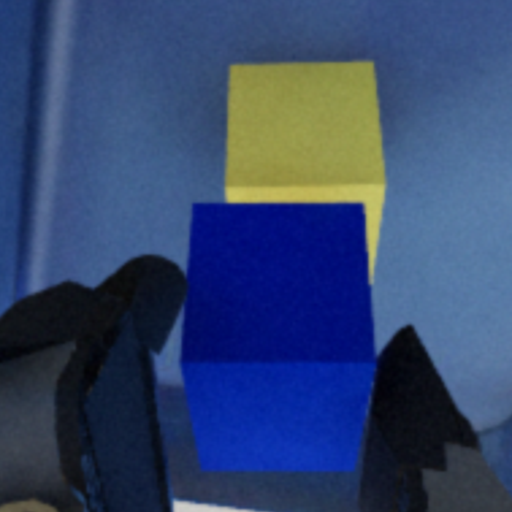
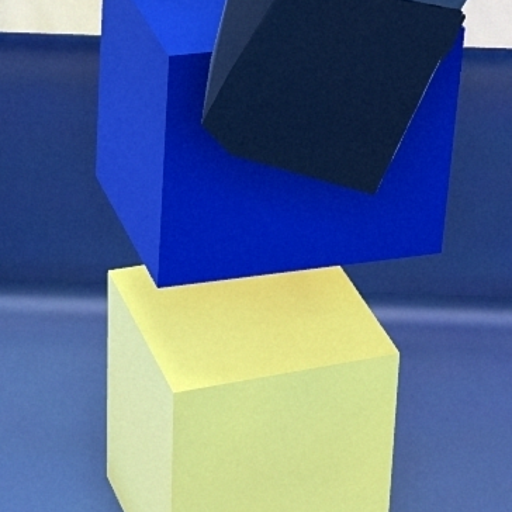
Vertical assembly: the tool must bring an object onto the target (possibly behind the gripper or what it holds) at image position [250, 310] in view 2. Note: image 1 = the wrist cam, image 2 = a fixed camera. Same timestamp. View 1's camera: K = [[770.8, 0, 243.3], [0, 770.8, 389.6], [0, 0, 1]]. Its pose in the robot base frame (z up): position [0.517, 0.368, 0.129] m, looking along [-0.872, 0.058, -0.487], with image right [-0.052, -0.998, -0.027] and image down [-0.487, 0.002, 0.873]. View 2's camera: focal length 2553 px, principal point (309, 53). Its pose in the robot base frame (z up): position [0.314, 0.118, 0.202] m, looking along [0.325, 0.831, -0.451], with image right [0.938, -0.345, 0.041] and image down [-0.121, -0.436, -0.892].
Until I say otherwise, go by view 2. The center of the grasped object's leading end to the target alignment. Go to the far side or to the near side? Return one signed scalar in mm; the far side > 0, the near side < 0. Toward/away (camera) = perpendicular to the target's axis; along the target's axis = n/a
-6
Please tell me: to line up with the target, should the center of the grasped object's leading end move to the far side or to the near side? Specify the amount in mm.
6 mm to the near side
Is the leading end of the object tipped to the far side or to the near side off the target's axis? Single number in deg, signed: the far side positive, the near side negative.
-0.4
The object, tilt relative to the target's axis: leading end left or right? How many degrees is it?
1.6° left
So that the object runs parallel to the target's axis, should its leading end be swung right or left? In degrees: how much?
1.6° right
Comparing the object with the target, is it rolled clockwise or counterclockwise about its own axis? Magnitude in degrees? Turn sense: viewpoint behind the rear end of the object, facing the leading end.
0.8° clockwise
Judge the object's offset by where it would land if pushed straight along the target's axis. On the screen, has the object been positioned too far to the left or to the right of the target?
It has been positioned too far to the right.
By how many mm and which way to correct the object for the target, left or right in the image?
1 mm left
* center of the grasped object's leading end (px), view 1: (277, 274)
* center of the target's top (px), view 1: (304, 240)
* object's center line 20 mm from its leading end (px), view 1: (277, 369)
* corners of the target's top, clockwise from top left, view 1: (224, 187), (387, 184), (371, 286), (235, 287)
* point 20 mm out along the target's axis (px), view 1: (305, 330)
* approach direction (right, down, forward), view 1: [0.03, -0.87, 0.49]
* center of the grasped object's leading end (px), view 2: (265, 213)
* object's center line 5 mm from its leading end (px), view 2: (268, 177)
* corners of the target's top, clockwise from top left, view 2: (105, 270), (320, 236), (401, 352), (172, 392)
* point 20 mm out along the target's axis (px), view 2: (255, 167)
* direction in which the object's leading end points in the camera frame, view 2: [-0.07, 0.89, 0.44]
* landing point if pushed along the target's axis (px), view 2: (262, 286)
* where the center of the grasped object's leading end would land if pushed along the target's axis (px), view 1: (278, 229)
